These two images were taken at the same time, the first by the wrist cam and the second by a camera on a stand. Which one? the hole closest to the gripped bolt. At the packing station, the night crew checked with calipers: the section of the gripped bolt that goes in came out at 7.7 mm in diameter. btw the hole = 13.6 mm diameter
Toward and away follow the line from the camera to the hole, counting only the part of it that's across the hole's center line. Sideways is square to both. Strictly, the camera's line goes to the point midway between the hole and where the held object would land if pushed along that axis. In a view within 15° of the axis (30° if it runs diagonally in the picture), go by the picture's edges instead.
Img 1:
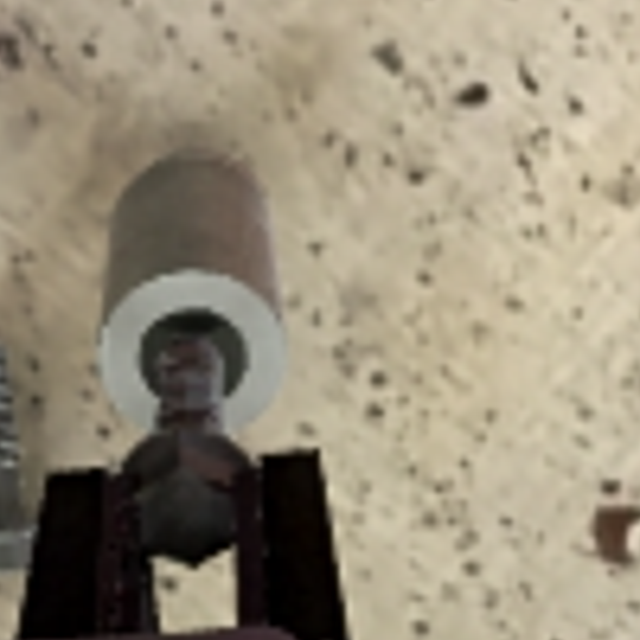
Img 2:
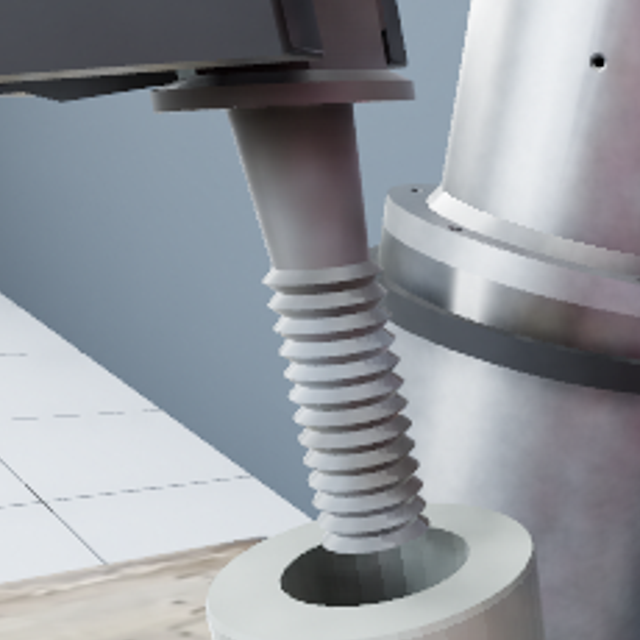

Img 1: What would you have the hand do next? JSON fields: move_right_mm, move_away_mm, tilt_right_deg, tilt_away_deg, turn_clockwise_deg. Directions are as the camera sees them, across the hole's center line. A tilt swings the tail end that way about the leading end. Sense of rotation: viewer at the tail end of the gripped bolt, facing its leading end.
{"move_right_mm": 0.2, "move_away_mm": 0.3, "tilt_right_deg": 1, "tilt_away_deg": -1, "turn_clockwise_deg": 0}
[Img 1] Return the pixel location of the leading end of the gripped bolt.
[190, 365]
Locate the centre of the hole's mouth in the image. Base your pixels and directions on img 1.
[192, 358]
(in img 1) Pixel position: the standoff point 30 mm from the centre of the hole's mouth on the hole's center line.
[193, 473]
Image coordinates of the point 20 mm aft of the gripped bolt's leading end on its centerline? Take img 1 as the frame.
[188, 443]
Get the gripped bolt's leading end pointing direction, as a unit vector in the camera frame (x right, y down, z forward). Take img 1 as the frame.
[0.00, -0.45, 0.90]
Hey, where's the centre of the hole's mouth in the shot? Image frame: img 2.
[377, 562]
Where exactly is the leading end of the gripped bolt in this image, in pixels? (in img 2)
[376, 531]
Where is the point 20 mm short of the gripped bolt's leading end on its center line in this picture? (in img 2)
[322, 262]
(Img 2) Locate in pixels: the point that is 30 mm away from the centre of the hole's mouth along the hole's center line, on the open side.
[300, 147]
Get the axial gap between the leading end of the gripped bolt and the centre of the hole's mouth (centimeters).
0.3
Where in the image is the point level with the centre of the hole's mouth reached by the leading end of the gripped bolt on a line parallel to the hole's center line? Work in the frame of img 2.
[382, 561]
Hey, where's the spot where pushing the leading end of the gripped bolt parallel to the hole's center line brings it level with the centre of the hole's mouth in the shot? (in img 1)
[190, 356]
